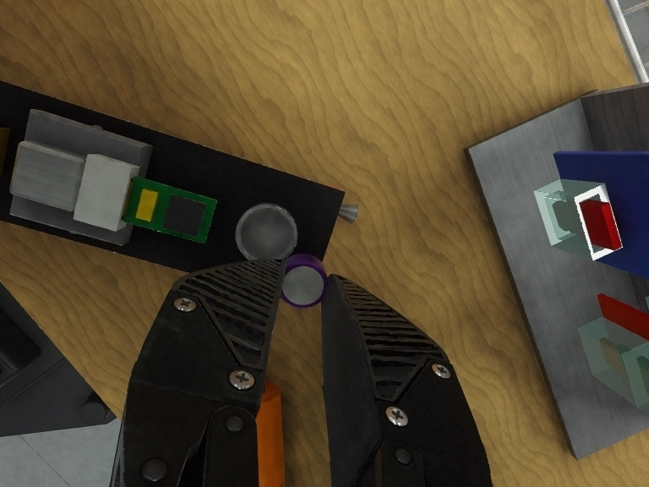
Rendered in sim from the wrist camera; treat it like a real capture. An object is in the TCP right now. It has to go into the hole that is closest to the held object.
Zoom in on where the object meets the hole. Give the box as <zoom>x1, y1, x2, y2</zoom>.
<zoom>200, 180, 390, 370</zoom>
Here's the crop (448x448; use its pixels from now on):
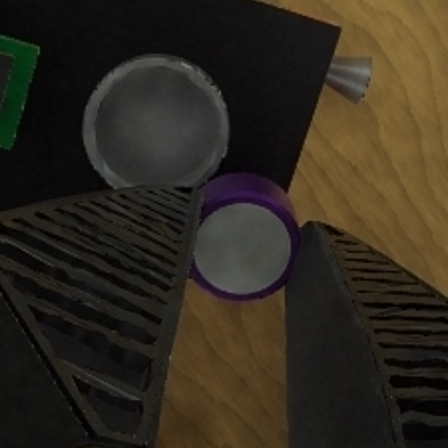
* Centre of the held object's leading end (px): (240,225)
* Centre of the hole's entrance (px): (156,130)
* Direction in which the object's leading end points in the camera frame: [-0.08, -0.29, 0.95]
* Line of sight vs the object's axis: 21°
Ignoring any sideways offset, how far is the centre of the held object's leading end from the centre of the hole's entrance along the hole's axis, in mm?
Can't tell exactly when looking along the axis: about 0 to 11 mm. A side view would help.
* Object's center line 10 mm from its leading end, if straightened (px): (243,243)
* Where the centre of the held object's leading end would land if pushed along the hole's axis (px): (239,220)
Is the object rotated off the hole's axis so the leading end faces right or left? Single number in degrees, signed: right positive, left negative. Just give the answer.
1
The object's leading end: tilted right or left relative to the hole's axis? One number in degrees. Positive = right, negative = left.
1
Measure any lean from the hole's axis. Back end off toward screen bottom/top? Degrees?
Toward screen bottom, 5°
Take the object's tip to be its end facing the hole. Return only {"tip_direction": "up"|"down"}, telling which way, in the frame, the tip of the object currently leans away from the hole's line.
{"tip_direction": "up"}
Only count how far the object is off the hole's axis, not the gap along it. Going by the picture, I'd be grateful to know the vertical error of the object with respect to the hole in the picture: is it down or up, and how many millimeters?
Down, 15.0 mm
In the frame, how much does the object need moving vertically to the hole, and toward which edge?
15.0 mm, toward the top edge
